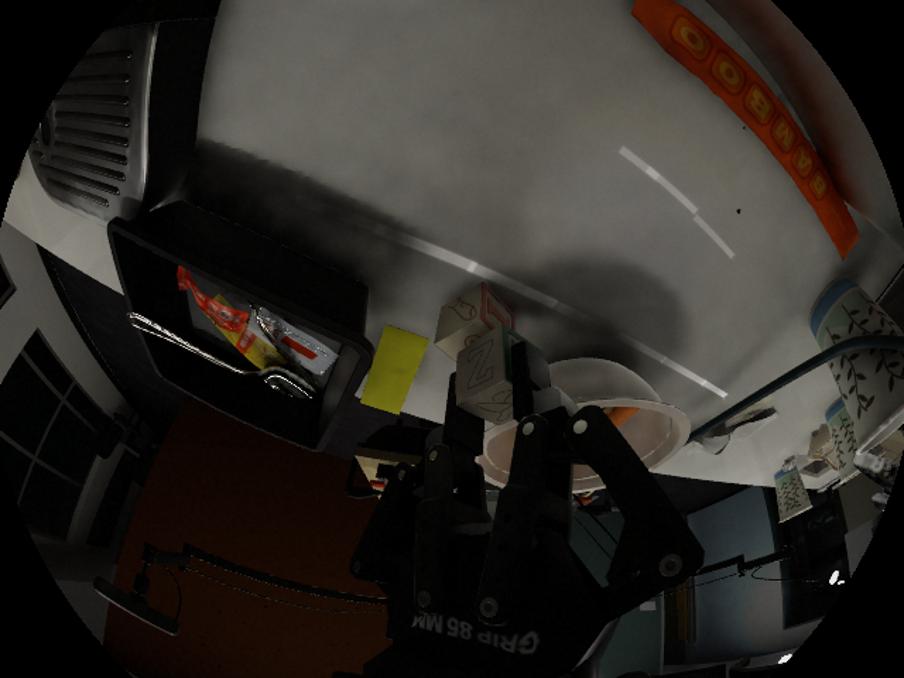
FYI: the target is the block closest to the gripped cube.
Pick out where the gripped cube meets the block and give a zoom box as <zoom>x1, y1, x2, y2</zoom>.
<zoom>390, 290, 630, 530</zoom>
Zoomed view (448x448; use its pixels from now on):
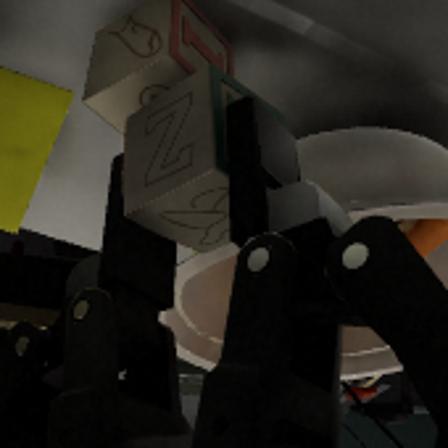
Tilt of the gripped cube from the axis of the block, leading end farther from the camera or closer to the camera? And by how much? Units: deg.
Closer, 4°
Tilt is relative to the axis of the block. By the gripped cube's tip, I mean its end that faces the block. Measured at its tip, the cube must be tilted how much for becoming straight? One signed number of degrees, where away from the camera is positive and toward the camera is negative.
+4°
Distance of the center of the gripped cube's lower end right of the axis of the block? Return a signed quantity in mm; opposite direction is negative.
12.5
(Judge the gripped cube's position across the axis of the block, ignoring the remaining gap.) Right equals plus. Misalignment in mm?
12.5 mm
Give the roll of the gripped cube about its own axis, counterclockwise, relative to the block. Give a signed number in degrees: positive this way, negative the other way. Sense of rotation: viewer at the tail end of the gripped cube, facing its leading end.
8
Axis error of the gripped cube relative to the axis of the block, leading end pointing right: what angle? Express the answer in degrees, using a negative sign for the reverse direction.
-2
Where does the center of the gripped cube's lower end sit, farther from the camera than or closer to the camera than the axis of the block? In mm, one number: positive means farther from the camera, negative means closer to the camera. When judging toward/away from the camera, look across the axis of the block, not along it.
-3.1
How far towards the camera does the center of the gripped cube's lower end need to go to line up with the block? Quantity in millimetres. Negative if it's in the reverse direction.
-3.1
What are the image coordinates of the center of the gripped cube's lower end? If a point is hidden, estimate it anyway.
(206, 116)
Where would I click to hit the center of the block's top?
(159, 110)
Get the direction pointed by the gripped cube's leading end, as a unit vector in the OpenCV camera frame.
[0.06, -0.77, 0.64]
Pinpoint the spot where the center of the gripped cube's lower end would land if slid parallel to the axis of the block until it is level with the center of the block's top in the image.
(206, 104)
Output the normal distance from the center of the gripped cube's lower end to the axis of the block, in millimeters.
12.9 mm
